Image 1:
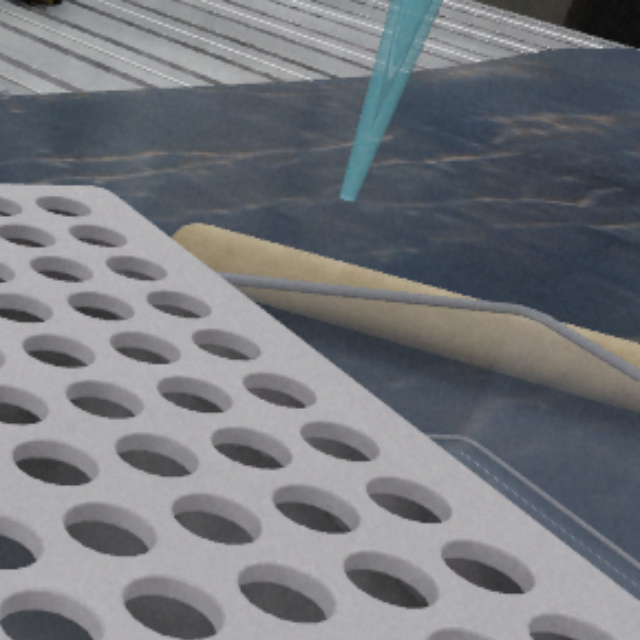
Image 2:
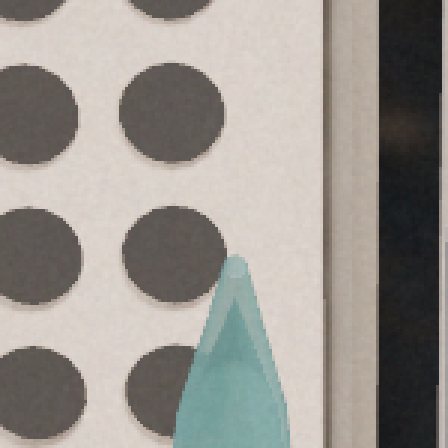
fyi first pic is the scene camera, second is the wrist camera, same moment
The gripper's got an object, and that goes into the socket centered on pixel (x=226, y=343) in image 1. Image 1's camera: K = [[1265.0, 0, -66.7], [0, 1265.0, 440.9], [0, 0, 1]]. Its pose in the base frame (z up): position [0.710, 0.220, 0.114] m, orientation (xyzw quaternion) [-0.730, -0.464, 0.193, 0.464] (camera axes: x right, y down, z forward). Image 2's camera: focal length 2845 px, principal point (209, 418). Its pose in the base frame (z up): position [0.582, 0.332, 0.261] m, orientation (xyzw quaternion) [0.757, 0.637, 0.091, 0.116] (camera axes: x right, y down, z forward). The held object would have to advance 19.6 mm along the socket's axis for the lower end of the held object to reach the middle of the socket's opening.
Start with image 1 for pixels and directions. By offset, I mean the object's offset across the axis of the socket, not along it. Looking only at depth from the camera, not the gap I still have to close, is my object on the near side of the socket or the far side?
It's on the near side.
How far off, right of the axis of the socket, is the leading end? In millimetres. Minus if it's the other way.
7.5
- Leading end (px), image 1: (347, 198)
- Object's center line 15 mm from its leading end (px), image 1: (398, 50)
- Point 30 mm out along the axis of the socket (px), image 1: (305, 76)
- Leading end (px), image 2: (235, 266)
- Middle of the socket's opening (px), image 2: (171, 116)
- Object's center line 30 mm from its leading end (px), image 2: (232, 411)
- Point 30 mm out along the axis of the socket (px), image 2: (161, 208)
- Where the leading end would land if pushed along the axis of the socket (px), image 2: (235, 201)
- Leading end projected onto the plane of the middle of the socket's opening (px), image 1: (291, 368)
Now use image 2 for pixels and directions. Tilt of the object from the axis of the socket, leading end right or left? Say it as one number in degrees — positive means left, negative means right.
0
